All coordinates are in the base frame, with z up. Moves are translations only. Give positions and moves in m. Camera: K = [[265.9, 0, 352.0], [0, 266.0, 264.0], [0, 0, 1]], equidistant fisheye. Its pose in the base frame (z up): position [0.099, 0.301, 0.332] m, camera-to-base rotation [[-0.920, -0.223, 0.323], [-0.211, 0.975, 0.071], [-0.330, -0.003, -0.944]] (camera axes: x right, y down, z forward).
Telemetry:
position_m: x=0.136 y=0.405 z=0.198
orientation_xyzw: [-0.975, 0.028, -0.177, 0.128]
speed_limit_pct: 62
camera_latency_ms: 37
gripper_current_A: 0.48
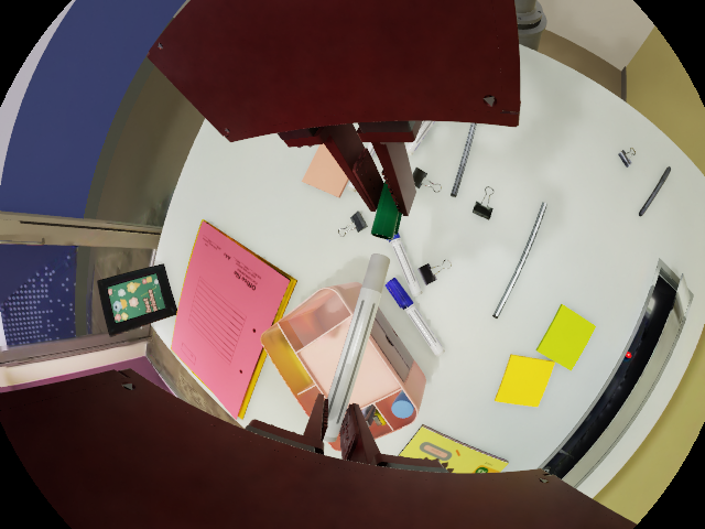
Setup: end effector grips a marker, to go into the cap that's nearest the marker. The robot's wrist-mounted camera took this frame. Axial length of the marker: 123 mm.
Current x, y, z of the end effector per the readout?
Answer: x=0.136 y=0.405 z=0.198
